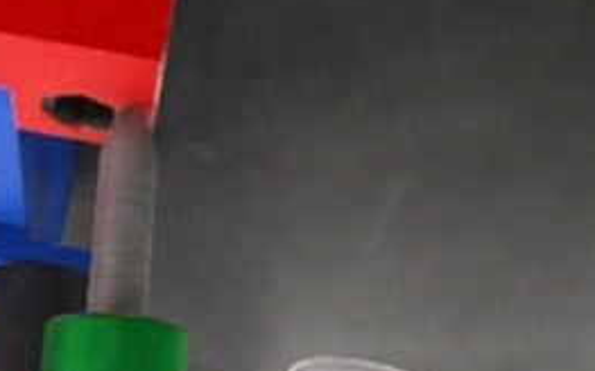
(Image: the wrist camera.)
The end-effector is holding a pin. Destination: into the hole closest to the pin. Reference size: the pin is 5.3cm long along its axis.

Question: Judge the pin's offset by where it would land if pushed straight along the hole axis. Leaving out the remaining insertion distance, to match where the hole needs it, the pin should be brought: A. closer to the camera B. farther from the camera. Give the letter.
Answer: B
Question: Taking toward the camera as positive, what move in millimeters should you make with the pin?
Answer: -5 mm
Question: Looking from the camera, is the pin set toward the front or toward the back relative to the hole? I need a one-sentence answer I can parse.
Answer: It is set toward the front.
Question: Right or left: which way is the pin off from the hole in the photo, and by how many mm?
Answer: Right, 5 mm
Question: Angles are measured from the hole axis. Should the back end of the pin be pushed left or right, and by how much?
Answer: Left, 6°
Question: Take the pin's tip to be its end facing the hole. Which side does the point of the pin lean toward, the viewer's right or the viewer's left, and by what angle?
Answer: The viewer's left, 6°
